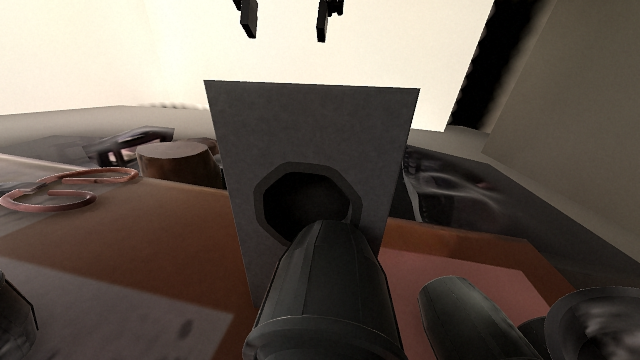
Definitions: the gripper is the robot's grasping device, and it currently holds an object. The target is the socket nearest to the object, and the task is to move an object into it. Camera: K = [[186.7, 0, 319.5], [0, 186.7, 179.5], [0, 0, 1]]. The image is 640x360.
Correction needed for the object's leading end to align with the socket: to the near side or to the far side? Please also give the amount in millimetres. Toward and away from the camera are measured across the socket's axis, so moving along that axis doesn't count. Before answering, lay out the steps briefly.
Leading end at [331, 245], socket at [306, 212]
Gap along the axis ≈ 1.4 mm
Pushed straight in, it lands at [331, 243]
Its miss has a component of 25.9 px to the far side
Scale that way ≈ 1.59 px/mm
Offset = 25.9 / 1.59 = 16.3 mm
Answer: 16.3 mm to the near side

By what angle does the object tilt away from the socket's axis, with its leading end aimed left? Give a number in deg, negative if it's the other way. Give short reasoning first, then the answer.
Leading end at [331, 245]
30 mm back along its center line: [327, 311]
If it were straight, that would be at [327, 310]
The difference has a component of 0.2 px right
At about 2.85 px/mm, that's 0.2 / 2.85 = 0.1 mm
Its back end leans asin(0.1 / 30) = 0° that way
Answer: 0

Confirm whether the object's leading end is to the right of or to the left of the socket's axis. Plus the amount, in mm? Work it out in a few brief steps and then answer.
Leading end at [331, 245], socket at [306, 212]
Gap along the axis ≈ 1.4 mm
Pushed straight in, it lands at [331, 243]
Its miss has a component of 30.0 px right
Scale that way ≈ 2.07 px/mm
Offset = 30.0 / 2.07 = 14.5 mm
Answer: 14.5 mm right
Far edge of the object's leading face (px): [326, 268]
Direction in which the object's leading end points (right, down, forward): [0.11, -0.46, 0.88]
